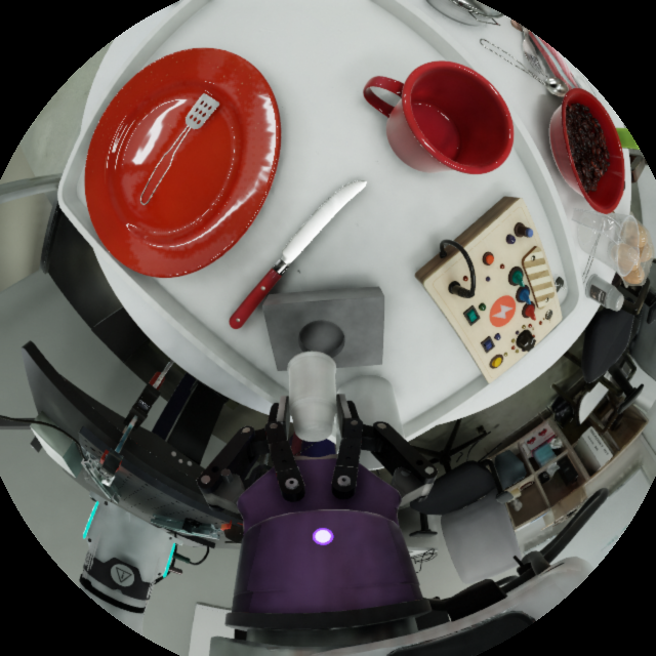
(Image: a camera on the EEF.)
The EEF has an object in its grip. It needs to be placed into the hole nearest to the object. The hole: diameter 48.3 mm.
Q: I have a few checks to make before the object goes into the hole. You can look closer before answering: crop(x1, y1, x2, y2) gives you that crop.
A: crop(220, 280, 410, 470)
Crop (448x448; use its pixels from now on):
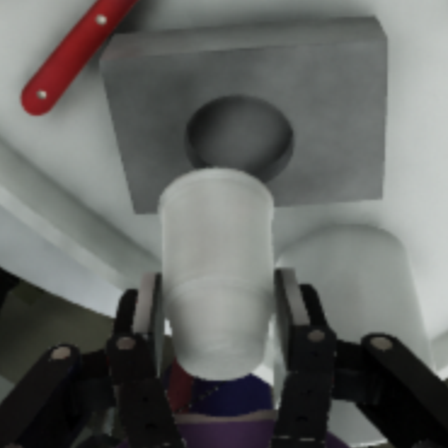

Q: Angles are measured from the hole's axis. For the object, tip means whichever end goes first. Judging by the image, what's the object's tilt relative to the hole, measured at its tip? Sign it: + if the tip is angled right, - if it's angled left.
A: -5°

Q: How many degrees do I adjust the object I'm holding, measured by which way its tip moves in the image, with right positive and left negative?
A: 5°

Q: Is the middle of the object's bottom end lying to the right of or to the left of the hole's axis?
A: Left

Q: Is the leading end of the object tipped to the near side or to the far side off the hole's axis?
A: Near side

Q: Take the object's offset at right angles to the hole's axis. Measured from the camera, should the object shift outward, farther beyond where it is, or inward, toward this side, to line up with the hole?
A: Inward

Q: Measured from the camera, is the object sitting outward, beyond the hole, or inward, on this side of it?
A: Outward
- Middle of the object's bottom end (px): (216, 208)
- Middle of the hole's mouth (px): (238, 143)
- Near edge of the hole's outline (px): (243, 95)
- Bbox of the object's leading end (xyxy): [158, 166, 273, 244]
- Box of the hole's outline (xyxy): [183, 95, 294, 187]
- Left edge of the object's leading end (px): (158, 207)
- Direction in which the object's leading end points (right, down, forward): [-0.06, -0.62, 0.79]
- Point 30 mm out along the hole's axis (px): (236, 184)
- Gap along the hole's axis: 33.9 mm
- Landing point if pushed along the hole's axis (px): (220, 160)
